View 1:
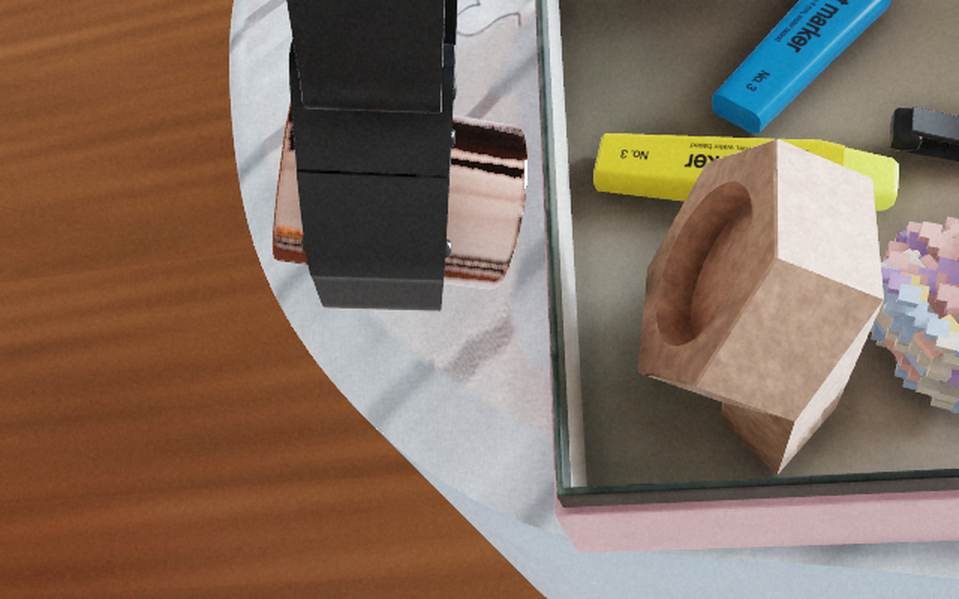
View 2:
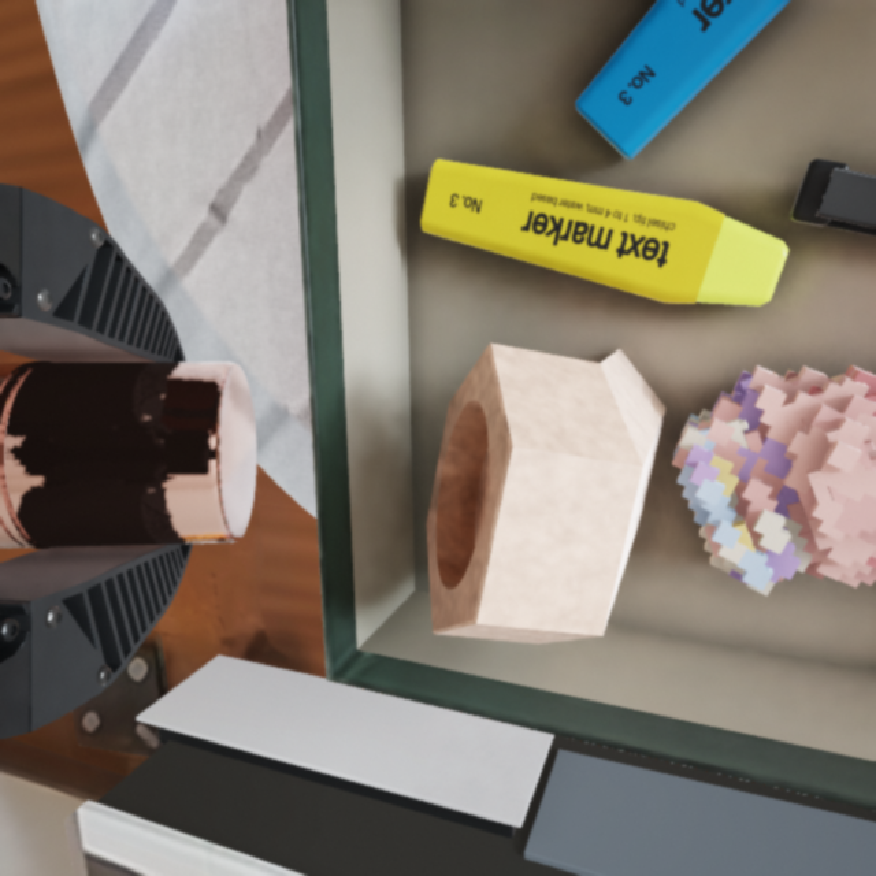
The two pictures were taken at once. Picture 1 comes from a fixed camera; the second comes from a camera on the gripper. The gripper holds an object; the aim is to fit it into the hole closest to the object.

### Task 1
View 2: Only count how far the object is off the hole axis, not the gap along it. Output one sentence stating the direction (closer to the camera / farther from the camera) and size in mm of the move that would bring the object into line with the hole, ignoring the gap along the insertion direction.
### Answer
Move it 8 mm closer to the camera.
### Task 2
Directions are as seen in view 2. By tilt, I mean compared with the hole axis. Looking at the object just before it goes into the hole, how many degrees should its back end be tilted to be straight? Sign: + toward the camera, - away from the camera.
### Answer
+8°
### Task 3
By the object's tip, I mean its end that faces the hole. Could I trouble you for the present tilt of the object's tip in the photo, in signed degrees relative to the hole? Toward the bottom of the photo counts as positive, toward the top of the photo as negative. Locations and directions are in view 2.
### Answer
-9°
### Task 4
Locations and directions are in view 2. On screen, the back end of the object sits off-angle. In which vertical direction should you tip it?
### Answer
Up
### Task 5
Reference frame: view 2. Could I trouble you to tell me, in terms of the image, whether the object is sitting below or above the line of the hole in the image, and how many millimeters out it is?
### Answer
Above, 3 mm
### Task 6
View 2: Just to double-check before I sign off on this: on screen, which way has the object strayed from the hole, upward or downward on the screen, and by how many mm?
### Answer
Upward, 3 mm
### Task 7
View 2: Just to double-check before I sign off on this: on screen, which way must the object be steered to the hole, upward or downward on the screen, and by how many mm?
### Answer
Downward, 3 mm
